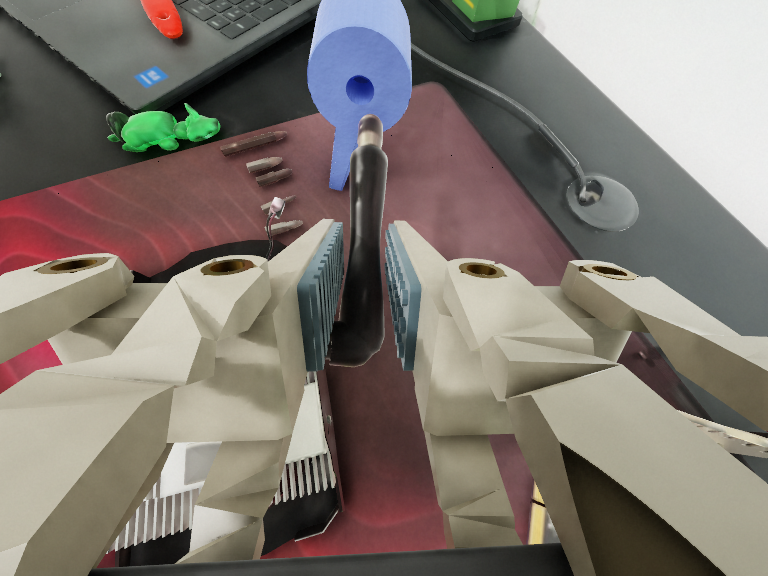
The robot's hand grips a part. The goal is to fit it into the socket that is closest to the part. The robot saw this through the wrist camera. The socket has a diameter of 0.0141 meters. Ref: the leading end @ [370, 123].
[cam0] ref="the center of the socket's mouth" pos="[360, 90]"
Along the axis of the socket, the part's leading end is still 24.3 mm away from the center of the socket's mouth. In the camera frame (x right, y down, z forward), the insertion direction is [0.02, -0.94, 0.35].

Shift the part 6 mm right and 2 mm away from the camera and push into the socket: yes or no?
No. That move goes the wrong way. Shift the part 6 mm left and 2 mm away from the camera. Then guide it straight in.

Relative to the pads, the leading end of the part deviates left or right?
Right

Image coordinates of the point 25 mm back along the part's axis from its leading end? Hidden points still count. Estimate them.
[368, 164]

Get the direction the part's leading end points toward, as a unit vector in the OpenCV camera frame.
[0.02, -0.93, 0.38]

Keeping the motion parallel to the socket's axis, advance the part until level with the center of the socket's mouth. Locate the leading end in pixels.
[372, 88]
